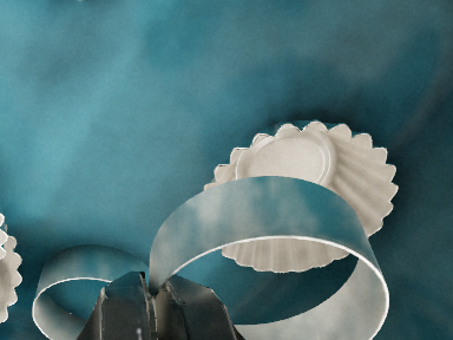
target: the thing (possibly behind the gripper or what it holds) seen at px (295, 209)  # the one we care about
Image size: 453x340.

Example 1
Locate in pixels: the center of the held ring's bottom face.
[253, 262]
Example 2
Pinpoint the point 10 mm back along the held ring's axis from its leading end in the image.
[259, 295]
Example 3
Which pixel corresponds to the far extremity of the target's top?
[305, 273]
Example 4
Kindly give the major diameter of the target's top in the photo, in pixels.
202 px
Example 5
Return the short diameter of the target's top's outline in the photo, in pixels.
146 px
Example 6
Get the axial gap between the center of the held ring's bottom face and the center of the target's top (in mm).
31.4 mm
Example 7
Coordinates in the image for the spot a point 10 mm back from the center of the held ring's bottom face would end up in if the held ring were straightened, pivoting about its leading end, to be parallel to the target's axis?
[258, 295]
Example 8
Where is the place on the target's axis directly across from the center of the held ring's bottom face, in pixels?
[316, 292]
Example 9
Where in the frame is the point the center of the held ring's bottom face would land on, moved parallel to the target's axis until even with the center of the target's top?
[242, 180]
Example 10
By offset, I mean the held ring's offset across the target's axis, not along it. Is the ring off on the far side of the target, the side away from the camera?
No
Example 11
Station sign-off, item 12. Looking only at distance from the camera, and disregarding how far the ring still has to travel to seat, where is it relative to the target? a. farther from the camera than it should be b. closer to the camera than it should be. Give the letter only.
b
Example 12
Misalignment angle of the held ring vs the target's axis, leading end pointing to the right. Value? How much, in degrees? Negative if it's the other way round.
-1
